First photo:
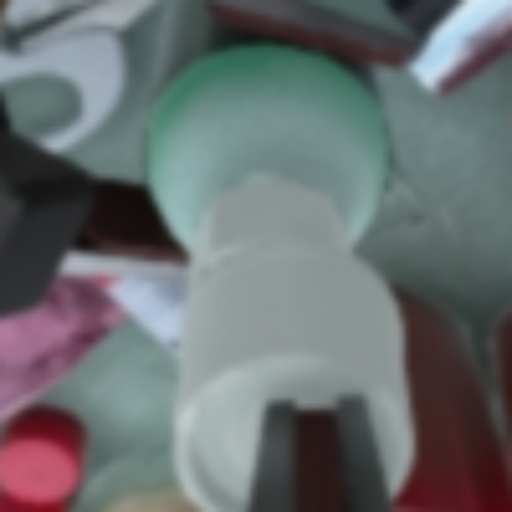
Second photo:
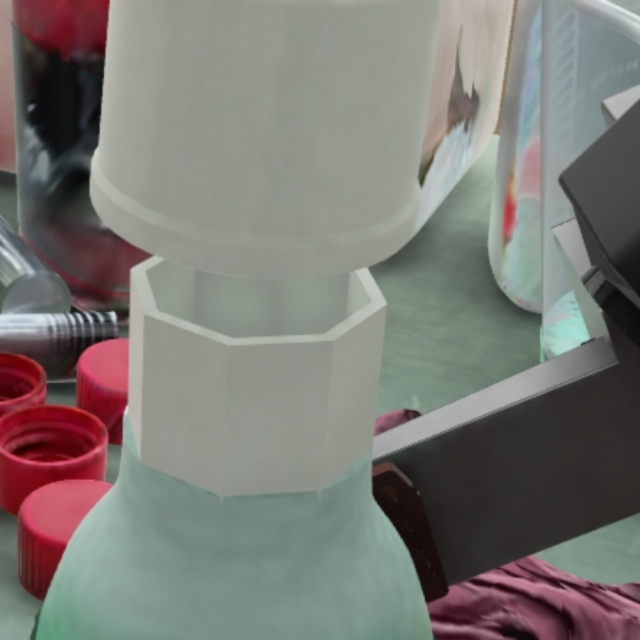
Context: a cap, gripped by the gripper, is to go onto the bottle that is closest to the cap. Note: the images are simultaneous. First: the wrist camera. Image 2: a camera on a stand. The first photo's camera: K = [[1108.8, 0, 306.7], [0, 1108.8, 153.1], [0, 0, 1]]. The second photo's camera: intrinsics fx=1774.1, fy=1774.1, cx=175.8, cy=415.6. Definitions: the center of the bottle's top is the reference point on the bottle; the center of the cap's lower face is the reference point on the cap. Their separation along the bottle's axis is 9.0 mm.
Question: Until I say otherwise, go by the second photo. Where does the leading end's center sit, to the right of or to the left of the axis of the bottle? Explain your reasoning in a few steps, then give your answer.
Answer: Leading end at (252, 212), bottle at (257, 285)
Gap along the axis ≈ 9.0 mm
Pushed straight on, it lands at (247, 296)
Its miss has a component of 9.9 px to the left
Scale that way ≈ 10.15 px/mm
Offset = 9.9 / 10.15 = 1.0 mm
=> Left
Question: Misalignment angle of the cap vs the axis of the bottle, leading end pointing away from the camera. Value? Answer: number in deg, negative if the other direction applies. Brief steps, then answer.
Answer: If it were straight, the cap would be seen about 66° from end-on
It's seen about 65° from end-on
Its back end leans 66 - 65 = 1° nearer to the camera, so its leading end points further from the camera
=> +1
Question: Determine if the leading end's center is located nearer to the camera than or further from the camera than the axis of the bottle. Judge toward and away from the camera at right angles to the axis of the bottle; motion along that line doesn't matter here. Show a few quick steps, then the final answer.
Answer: The second photo: leading end at (252, 212), bottle at (257, 285)
The first photo: leading end at (291, 331), bottle at (273, 303)
Let g be the gap along the axis, d the offset away from the second photo's camera, and s the offset to the right in the second photo
s ≈ -1.0 mm
In the second photo it looks 6.9 mm out along the axis: 0.9 g + 0.44 d = 6.9
In the first photo it looks 2.3 mm across the axis (right is positive): -0.59 d - 0.81 s = 2.3
Solving: g = 8.9 mm, d = -2.5 mm
=> Nearer
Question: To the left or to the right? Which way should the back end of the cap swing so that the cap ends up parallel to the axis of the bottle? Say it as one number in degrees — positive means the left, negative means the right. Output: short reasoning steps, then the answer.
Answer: Leading end at (252, 212)
20 mm back along its center line: (274, 10)
If it were straight, that would be at (264, 8)
The difference has a component of 9.9 px to the right
At about 11.17 px/mm, that's 9.9 / 11.17 = 0.9 mm
Its back end leans asin(0.9 / 20) = 3° that way, so its leading end points to the left
=> +3
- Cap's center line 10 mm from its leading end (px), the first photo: (292, 374)
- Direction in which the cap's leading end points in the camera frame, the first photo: [-0.03, -0.43, 0.90]
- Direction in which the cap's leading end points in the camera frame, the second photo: [-0.08, 0.85, 0.53]
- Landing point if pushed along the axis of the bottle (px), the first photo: (289, 294)
